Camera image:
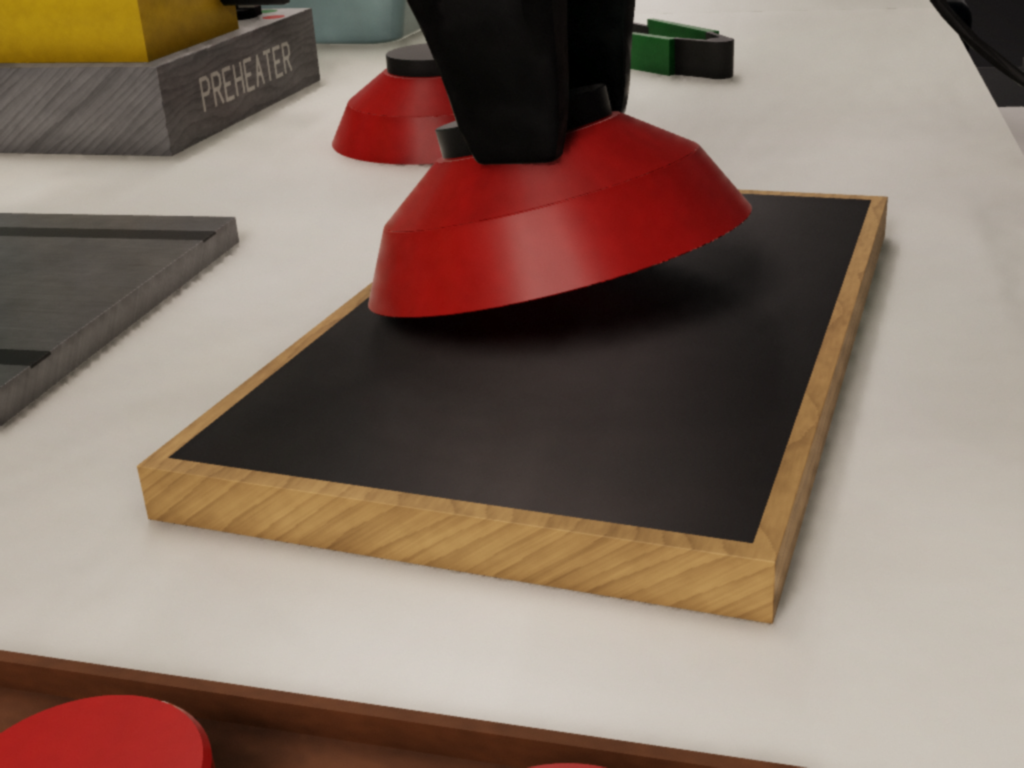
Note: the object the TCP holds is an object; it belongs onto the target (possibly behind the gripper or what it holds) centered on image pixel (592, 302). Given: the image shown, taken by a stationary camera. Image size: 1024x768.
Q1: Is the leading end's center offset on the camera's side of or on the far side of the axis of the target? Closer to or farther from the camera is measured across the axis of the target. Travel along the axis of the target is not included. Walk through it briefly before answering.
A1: Leading end at (556, 252), target at (592, 302)
Gap along the axis ≈ 17.2 mm
Pushed straight on, it lands at (559, 311)
Its miss has a component of 8.3 px towards the camera
Scale that way ≈ 1.34 px/mm
Offset = 8.3 / 1.34 = 6.2 mm
Final answer: camera's side

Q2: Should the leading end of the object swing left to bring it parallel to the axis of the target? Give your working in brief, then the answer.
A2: Leading end at (556, 252)
20 mm back along its center line: (538, 180)
If it were straight, that would be at (553, 180)
The difference has a component of 15.5 px left
At about 3.78 px/mm, that's 15.5 / 3.78 = 4.1 mm
Its top leans asin(4.1 / 20) = 12° that way, so its leading end points right
Final answer: yes

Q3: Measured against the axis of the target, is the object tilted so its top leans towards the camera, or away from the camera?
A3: away
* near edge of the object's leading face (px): (548, 296)
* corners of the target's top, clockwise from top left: (133, 466), (504, 177), (889, 196), (777, 563)
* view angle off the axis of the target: 68 deg
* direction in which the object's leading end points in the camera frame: [0.25, 0.93, 0.27]
